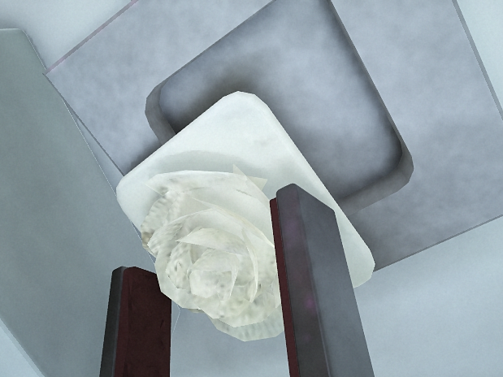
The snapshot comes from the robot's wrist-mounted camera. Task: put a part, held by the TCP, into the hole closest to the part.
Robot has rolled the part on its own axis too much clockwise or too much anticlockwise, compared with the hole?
anticlockwise

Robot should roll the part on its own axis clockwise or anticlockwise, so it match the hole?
clockwise

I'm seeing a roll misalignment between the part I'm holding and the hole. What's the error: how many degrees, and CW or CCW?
4° CCW

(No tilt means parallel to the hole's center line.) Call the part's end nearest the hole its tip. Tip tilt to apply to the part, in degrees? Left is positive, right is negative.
+11°

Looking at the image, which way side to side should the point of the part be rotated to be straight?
Left

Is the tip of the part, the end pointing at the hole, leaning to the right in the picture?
Yes

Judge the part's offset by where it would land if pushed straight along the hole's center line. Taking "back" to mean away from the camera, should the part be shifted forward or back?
forward

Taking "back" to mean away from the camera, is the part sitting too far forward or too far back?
too far back

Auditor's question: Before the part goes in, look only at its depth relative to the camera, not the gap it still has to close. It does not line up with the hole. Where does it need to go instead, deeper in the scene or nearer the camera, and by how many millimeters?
Nearer the camera, 23.9 mm

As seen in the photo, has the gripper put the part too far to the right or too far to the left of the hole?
It has put it too far to the left.

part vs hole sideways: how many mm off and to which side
5.5 mm, left

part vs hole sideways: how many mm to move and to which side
5.5 mm, right

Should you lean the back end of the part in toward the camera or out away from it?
toward

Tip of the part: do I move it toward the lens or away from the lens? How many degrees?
Away from the lens, 8°
